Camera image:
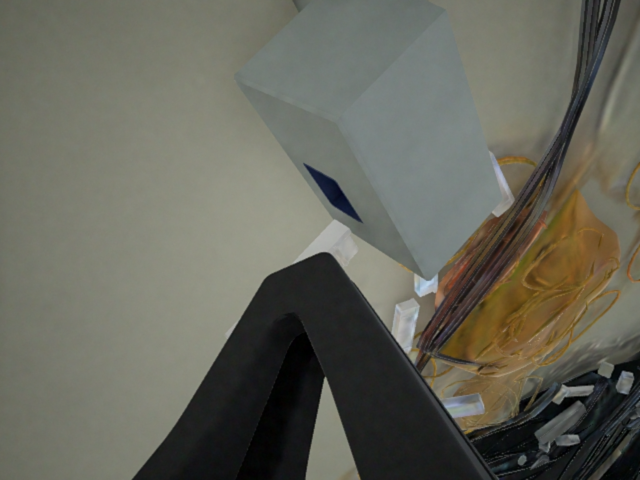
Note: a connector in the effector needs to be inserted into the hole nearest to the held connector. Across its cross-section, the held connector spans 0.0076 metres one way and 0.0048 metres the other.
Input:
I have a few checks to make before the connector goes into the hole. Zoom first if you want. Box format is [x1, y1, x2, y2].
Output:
[290, 80, 500, 290]
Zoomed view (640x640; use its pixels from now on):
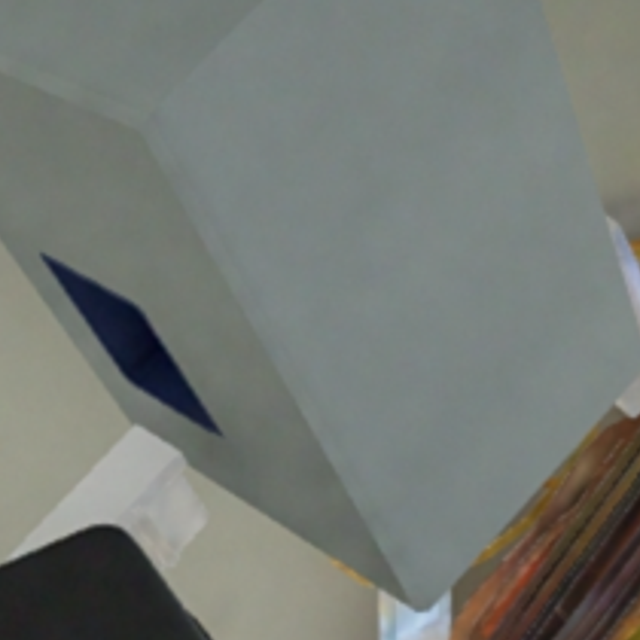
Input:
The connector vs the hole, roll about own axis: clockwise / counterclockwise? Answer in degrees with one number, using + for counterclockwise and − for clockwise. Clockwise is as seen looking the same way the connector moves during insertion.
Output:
0
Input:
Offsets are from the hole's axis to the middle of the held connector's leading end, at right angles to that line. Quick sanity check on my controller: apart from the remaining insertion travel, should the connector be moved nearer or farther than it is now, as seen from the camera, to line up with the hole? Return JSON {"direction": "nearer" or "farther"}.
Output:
{"direction": "nearer"}
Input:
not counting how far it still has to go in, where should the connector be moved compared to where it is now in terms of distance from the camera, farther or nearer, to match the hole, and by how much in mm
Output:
nearer, 5 mm
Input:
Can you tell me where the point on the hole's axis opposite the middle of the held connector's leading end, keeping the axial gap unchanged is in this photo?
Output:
(105, 376)
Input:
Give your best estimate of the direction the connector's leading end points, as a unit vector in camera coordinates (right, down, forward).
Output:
[0.68, -0.71, 0.17]
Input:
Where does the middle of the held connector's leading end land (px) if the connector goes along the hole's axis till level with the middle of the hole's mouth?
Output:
(205, 442)
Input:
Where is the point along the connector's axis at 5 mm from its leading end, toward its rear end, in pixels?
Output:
(128, 523)
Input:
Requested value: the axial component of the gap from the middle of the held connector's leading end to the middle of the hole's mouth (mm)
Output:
3 mm
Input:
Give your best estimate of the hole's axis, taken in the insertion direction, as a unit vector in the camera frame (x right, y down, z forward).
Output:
[0.68, -0.72, 0.15]
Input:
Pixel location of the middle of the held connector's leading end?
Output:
(179, 469)
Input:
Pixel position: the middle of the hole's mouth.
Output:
(132, 347)
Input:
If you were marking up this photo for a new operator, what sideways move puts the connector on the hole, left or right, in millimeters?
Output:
Left, 8 mm
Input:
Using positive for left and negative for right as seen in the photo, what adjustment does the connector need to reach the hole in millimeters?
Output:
+8 mm
